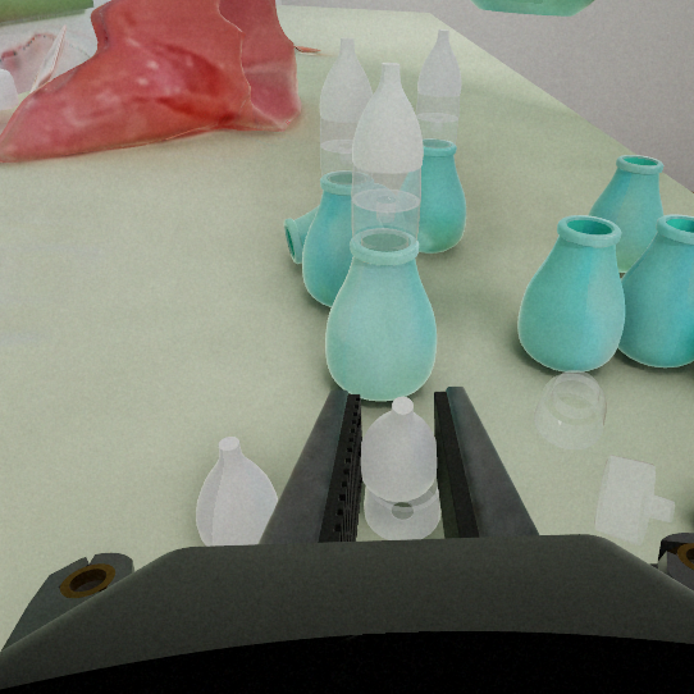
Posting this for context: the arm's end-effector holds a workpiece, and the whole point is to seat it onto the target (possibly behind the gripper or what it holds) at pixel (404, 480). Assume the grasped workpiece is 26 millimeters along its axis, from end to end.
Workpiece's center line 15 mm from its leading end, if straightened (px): x=401, y=418
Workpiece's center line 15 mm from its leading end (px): x=401, y=432
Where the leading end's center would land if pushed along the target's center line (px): x=397, y=478
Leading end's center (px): x=398, y=464
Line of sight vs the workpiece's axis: 29 degrees
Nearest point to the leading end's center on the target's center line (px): x=405, y=466
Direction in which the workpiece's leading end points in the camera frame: [-0.05, 0.70, 0.71]
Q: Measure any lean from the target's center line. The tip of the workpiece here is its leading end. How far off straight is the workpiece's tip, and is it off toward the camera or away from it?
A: 16°, away from the camera
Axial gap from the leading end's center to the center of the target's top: 0.47 cm
